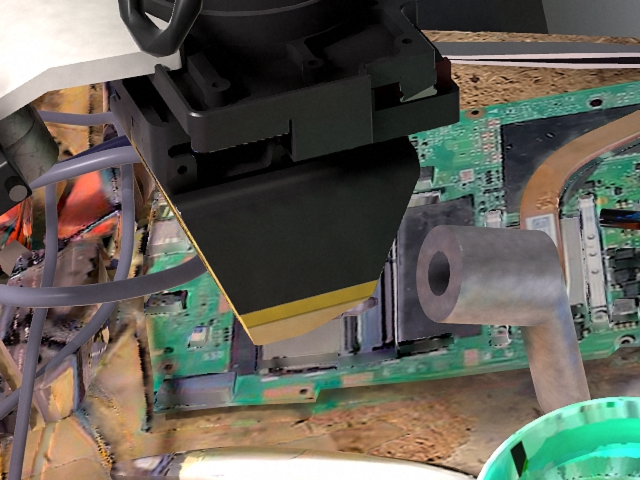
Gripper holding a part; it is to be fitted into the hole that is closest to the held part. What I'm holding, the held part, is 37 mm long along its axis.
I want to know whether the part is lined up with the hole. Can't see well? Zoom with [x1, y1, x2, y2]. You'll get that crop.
[300, 180, 480, 360]
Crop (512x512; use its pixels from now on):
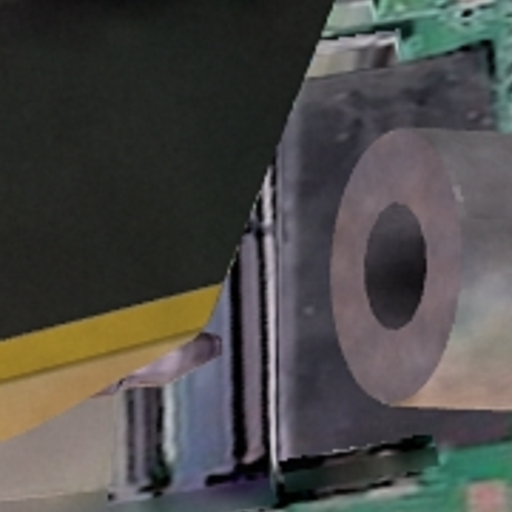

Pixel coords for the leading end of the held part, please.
[218, 345]

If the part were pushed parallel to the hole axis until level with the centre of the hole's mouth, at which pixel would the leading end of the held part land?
[366, 351]

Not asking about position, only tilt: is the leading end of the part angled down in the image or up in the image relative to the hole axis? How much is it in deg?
9 degrees up

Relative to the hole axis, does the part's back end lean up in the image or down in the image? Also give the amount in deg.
9 degrees down

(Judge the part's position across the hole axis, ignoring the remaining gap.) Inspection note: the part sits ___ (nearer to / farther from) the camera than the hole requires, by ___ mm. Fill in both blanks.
Farther from, 5 mm

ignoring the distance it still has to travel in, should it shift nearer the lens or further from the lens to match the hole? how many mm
nearer the lens, 5 mm

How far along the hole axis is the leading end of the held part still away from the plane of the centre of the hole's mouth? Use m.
0.015 m

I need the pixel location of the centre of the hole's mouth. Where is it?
[395, 266]

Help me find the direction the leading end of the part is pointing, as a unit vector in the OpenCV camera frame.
[0.93, -0.11, 0.36]

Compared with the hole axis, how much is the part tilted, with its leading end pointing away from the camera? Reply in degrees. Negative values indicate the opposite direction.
-5

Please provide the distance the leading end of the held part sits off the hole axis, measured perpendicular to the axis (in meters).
0.009
